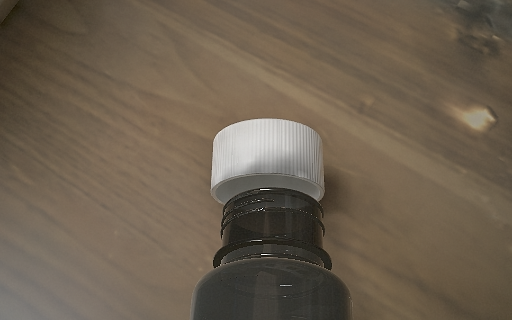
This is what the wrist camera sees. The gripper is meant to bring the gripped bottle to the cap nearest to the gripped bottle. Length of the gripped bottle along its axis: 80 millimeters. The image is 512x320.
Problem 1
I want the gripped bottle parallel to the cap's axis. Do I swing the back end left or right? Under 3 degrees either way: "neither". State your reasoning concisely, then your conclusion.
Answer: Leading end at (273, 212)
30 mm back along its center line: (271, 302)
If it were straight, that would be at (273, 307)
The difference has a component of 1.4 px left
At about 3.38 px/mm, that's 1.4 / 3.38 = 0.4 mm
Its back end leans asin(0.4 / 30) = 1° that way, so its leading end points right
Answer: neither
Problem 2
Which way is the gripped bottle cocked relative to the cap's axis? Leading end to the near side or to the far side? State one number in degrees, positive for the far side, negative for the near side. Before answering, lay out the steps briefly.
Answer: Leading end at (273, 212)
30 mm back along its center line: (271, 302)
If it were straight, that would be at (273, 307)
The difference has a component of 3.2 px to the near side
At about 0.59 px/mm, that's 3.2 / 0.59 = 5.4 mm
Its back end leans asin(5.4 / 30) = 10° that way, so its leading end points to the far side
Answer: 10
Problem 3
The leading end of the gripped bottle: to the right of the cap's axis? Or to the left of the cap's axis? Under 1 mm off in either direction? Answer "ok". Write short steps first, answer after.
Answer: Leading end at (273, 212), cap at (267, 194)
Gap along the axis ≈ 5.5 mm
Pushed straight in, it lands at (273, 196)
Its miss has a component of 5.5 px right
Scale that way ≈ 3.08 px/mm
Offset = 5.5 / 3.08 = 1.8 mm
Answer: Right
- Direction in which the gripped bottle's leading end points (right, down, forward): [0.03, -0.82, 0.57]
